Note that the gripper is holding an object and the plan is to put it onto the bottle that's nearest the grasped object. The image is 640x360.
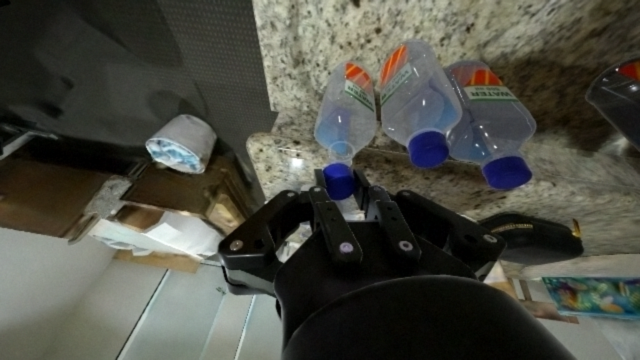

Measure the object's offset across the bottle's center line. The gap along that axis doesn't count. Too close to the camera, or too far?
Too close.
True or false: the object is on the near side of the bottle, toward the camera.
True
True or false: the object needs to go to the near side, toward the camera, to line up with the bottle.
False
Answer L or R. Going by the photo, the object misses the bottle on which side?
L
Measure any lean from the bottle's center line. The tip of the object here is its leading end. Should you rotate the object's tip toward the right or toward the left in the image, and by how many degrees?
Toward the right, 11°
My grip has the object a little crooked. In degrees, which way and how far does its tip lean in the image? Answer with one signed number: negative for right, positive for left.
11°
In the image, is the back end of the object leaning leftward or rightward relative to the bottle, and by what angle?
Rightward, 11°
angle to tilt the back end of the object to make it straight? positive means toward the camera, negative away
-17°
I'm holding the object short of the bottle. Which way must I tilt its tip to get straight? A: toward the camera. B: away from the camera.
A
